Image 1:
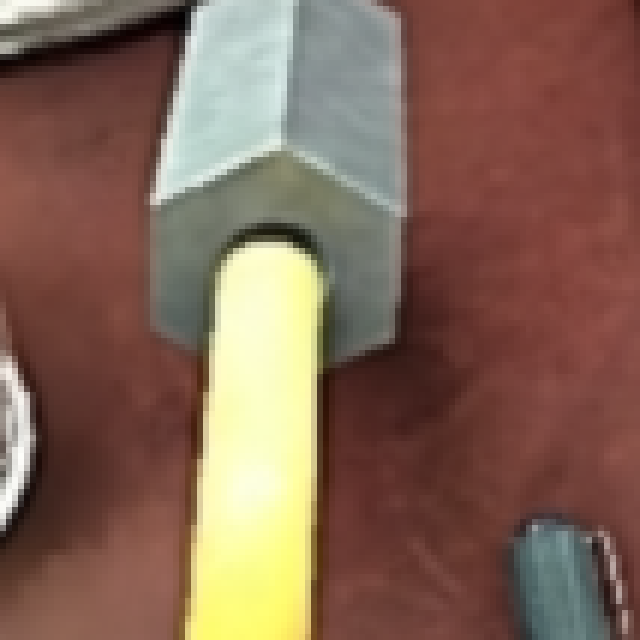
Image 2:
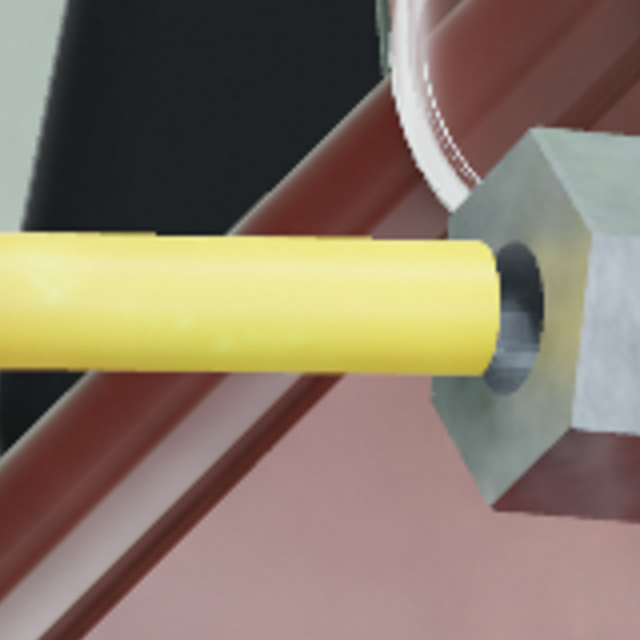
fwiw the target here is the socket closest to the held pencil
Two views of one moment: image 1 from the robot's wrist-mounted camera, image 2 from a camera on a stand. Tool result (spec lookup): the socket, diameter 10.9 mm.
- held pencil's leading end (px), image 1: (270, 282)
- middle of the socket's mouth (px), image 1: (274, 273)
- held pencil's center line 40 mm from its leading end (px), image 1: (251, 590)
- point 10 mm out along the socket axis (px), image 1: (269, 326)
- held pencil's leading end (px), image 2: (477, 308)
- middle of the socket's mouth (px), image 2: (509, 318)
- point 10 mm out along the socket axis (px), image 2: (381, 306)
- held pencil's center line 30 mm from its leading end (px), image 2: (68, 301)
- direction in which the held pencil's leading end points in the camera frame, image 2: [0.95, 0.01, 0.31]
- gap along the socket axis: 3 mm
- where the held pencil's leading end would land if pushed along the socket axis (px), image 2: (511, 311)
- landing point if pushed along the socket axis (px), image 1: (271, 269)
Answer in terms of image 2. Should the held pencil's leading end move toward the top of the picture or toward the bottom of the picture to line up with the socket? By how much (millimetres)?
down, 1 mm
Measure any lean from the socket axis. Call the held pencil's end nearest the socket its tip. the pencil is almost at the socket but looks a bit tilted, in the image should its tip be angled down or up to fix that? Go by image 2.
its tip should be angled down.
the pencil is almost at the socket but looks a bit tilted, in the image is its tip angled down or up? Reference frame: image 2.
its tip is angled up.
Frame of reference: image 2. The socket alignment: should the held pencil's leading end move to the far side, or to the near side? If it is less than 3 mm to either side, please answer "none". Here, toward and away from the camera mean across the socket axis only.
none
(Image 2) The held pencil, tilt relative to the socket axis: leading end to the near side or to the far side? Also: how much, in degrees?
near side, 6°
